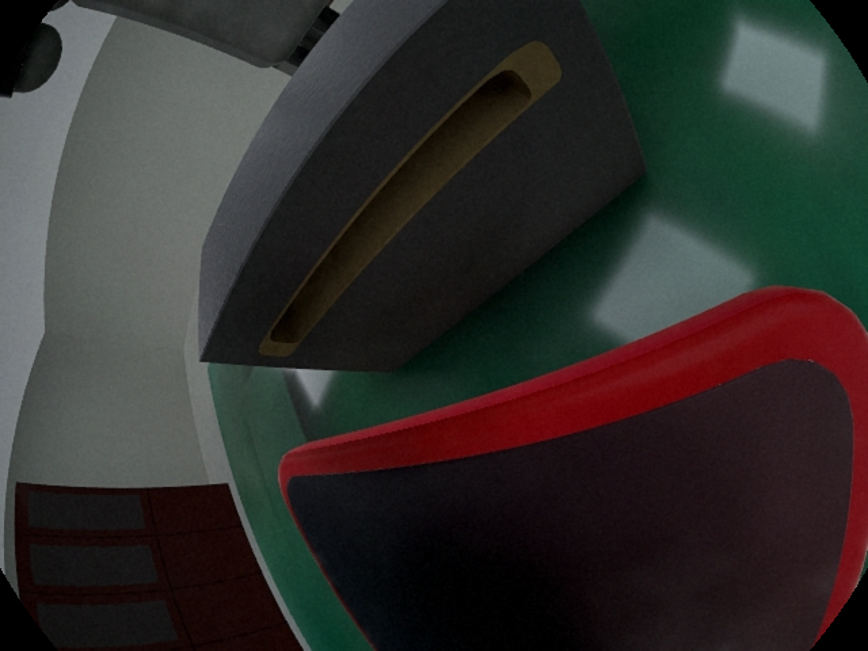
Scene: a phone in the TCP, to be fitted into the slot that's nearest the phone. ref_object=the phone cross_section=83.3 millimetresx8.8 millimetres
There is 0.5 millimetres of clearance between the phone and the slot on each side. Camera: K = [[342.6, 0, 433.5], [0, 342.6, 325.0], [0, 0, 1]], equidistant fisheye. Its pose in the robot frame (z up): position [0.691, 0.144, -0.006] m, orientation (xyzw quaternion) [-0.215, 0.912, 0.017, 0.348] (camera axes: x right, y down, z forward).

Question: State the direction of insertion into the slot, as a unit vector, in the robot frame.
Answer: [0.84, -0.53, 0.00]
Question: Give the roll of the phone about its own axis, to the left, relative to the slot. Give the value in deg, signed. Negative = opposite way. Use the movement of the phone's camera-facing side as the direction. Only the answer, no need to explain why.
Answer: 2
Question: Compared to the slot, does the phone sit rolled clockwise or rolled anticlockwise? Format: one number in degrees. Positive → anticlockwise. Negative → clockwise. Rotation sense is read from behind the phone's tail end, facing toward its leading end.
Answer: 2
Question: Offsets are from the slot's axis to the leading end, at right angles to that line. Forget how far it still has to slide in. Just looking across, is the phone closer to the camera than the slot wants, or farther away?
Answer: closer
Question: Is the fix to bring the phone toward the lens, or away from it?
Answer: Away from the lens, 15 mm.
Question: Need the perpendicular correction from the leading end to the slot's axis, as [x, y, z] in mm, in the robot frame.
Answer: [4.9, 7.7, -11.7]
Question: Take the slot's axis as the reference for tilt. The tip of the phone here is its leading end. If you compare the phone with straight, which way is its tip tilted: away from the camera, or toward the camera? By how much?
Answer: Toward the camera, 19 degrees
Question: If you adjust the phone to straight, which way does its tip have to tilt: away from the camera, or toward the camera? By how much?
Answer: Away from the camera, 19 degrees
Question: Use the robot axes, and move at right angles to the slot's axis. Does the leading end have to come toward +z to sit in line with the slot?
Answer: No
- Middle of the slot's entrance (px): (367, 234)
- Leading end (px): (434, 412)
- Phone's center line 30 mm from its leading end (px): (520, 611)
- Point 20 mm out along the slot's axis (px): (397, 313)
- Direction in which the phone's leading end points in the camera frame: [-0.37, -0.92, 0.12]
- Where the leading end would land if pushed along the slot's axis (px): (347, 180)
